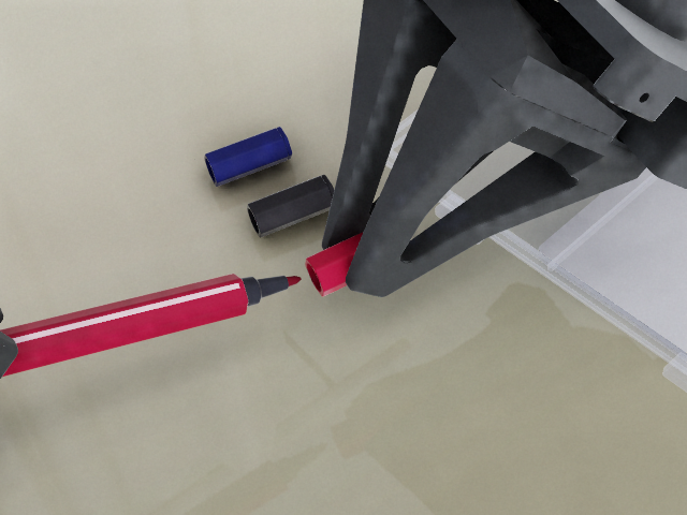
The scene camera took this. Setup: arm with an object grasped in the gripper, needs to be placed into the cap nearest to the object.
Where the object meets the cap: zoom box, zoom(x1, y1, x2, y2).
zoom(190, 210, 350, 370)
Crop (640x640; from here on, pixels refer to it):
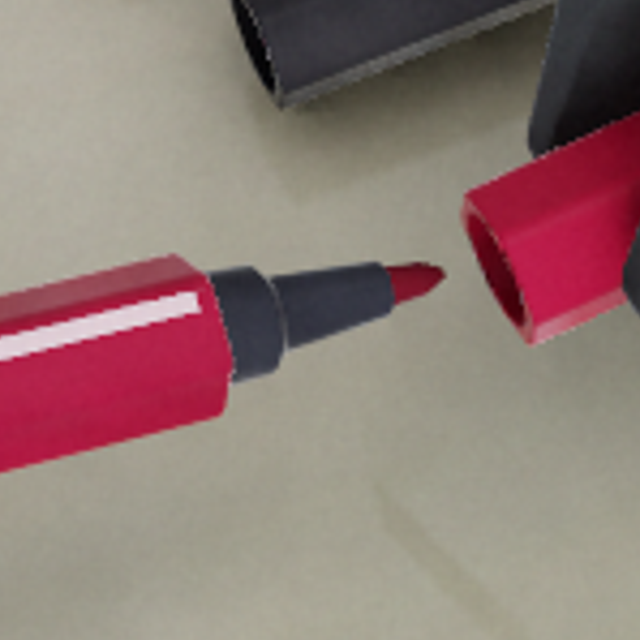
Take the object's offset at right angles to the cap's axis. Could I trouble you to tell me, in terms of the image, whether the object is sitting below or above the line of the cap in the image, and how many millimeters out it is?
Above, 1 mm
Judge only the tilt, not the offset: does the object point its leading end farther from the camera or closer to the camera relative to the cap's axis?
Farther
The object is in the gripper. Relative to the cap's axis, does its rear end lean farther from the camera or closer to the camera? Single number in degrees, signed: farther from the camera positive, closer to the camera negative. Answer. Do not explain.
-12
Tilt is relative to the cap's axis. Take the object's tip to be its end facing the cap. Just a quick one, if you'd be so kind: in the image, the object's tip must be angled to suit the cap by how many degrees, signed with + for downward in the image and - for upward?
-10°
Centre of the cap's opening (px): (496, 270)
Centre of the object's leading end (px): (445, 272)
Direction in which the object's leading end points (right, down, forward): [0.88, -0.22, 0.41]
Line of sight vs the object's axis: 68 degrees
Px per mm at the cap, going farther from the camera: 2.9
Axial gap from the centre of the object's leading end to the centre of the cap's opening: 3 mm
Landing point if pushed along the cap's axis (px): (486, 253)
